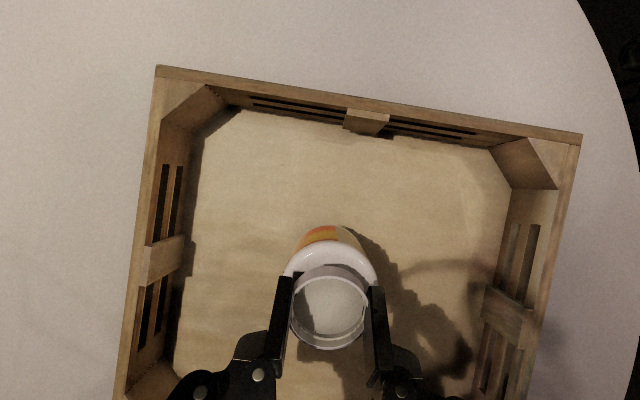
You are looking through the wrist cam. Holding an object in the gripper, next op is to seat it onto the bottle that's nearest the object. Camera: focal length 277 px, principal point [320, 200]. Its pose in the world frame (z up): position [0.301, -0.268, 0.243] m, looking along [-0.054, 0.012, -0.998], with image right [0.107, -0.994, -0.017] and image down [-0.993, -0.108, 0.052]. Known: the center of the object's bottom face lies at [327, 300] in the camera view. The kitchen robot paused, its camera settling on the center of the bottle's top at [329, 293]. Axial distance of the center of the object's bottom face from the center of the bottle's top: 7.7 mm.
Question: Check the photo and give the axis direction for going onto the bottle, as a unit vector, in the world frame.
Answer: [0.00, 0.00, -1.00]

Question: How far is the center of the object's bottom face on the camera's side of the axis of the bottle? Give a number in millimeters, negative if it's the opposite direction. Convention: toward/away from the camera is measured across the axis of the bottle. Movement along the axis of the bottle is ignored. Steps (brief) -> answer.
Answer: Leading end at [327, 300], bottle at [329, 293]
Gap along the axis ≈ 7.7 mm
Pushed straight on, it lands at [327, 294]
Its miss has a component of 1.0 px away from the camera
Scale that way ≈ 1.81 px/mm
Offset = 1.0 / 1.81 = 0.6 mm
Answer: -0.6

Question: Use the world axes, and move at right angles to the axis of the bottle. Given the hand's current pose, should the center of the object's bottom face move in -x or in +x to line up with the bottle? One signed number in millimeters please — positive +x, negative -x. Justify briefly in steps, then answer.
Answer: Move right ≈ 1.1 mm, along [0.14, -0.99, 0.00]
Move away from the camera ≈ -0.5 mm, along [-0.99, -0.14, 0.00]
x: 1.1 × 0.14 + -0.5 × -0.99 = 0.6 mm
Answer: +0.6

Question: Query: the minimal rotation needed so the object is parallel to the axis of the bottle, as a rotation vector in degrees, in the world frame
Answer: [-2, 10, 0]

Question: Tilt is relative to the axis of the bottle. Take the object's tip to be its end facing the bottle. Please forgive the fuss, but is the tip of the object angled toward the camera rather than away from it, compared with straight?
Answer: Yes

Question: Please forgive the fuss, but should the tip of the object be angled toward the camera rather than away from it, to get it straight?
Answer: No

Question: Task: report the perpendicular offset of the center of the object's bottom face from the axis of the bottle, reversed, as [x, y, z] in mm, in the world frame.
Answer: [0.7, -1.0, 0.0]

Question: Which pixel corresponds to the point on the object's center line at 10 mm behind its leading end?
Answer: [328, 312]

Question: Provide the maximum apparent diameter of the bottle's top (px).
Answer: 95 px

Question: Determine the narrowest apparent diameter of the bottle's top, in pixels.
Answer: 92 px

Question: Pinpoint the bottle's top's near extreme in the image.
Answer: [327, 246]

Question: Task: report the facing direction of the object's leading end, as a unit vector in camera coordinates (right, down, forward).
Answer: [0.00, -0.23, 0.97]

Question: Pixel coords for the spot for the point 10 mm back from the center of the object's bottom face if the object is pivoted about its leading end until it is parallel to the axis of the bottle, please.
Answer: [328, 309]
